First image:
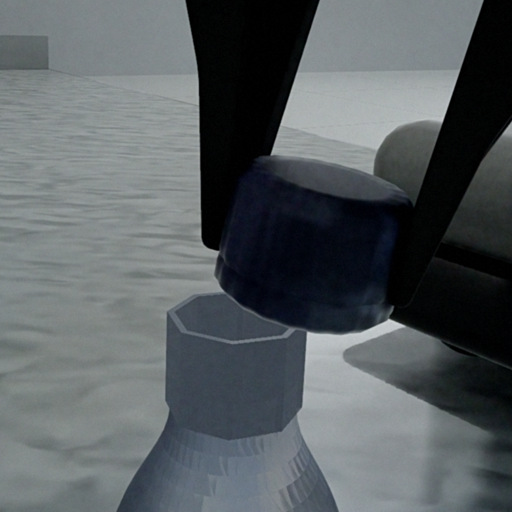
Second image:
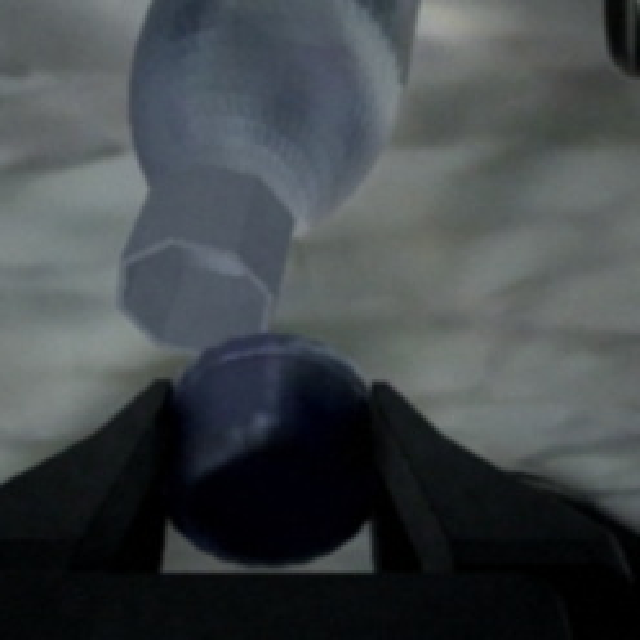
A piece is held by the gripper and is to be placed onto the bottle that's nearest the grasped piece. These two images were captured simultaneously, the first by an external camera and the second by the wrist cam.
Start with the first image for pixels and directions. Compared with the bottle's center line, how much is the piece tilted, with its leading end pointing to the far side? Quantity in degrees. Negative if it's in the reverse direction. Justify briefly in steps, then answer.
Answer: If it were straight, the piece would be seen about 69° from end-on
It's seen about 68° from end-on
Its back end leans 69 - 68 = 1° to the near side, so its leading end points to the far side
=> 1
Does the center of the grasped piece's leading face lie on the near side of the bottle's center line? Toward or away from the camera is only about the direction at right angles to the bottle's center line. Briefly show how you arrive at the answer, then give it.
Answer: The first image: leading end at [301, 297], bottle at [237, 314]
The second image: leading end at [272, 395], bottle at [193, 301]
Let g be the gap along the axis, d the offset away from the first image's camera, and s the offset to the right in the first image
s ≈ 12.6 mm
In the first image it looks 3.6 mm out along the axis: 0.92 g + 0.38 d - 0.02 s = 3.6
In the second image it looks 11.2 mm out along the axis: 0.73 g - 0.59 d - 0.34 s = 11.2
Solving: g = 9.9 mm, d = -13.9 mm
=> Yes
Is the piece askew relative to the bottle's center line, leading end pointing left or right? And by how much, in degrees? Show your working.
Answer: Leading end at [301, 297]
20 mm back along its center line: [324, 199]
If it were straight, that would be at [307, 196]
The difference has a component of 17.2 px right
At about 5.4 px/mm, that's 17.2 / 5.4 = 3.2 mm
Its back end leans asin(3.2 / 20) = 9° that way, so its leading end points left
=> Left, 9°
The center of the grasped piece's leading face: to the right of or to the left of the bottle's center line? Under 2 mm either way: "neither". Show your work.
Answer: Leading end at [301, 297], bottle at [237, 314]
Gap along the axis ≈ 9.9 mm
Pushed straight on, it lands at [298, 345]
Its miss has a component of 62.2 px right
Scale that way ≈ 4.95 px/mm
Offset = 62.2 / 4.95 = 12.6 mm
=> Right
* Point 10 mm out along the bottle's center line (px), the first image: [239, 269]
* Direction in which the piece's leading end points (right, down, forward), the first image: [-0.22, 0.94, 0.25]
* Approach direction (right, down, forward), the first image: [-0.06, 0.97, 0.24]
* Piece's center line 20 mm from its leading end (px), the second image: [269, 490]
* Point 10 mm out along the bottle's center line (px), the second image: [180, 342]
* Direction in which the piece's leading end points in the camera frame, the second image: [-0.03, -0.58, 0.81]
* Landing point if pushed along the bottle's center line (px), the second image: [282, 353]
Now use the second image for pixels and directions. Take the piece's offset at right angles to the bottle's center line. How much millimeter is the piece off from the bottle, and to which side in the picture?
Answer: 17.6 mm to the right
